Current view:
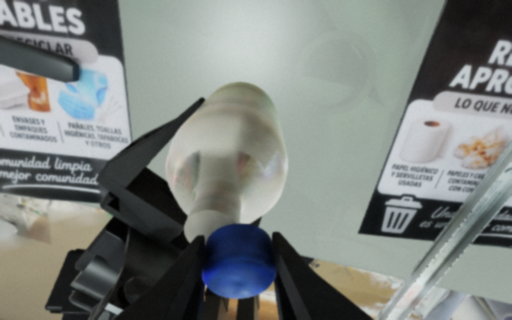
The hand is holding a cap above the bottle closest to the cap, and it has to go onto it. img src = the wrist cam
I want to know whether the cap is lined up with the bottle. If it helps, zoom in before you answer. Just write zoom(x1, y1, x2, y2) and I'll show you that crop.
zoom(140, 110, 350, 320)
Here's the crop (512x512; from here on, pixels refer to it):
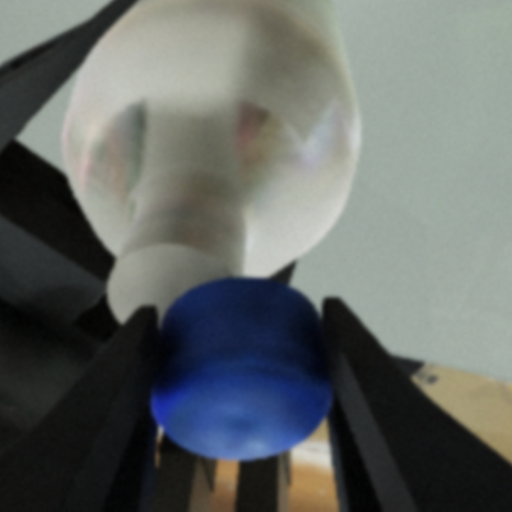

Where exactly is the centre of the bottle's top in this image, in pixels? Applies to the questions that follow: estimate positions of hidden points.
(174, 298)

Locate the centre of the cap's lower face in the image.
(241, 333)

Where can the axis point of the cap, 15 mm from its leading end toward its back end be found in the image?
(242, 414)

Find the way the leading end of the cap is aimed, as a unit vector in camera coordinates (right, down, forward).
[-0.07, -0.53, 0.85]

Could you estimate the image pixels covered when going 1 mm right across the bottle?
5.6

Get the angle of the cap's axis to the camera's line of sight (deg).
51°

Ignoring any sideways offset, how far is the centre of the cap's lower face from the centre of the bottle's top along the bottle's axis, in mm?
4.8 mm

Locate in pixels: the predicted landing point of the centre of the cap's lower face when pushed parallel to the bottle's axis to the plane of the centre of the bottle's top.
(243, 313)

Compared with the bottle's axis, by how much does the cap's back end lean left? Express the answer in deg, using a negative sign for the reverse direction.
-6

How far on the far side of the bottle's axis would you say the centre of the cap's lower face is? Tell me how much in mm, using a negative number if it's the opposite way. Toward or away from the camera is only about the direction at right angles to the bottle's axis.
1.0

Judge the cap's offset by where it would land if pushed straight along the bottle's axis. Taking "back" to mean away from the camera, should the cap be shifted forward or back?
forward

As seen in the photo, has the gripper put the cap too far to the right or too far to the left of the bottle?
It has put it too far to the right.

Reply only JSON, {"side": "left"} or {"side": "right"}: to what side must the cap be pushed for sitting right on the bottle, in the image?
{"side": "left"}

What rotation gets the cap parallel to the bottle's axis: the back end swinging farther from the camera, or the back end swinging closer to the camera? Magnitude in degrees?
Closer, 5°

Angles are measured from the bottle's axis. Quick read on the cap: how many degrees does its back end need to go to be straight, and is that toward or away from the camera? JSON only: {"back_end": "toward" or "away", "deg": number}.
{"back_end": "toward", "deg": 5}
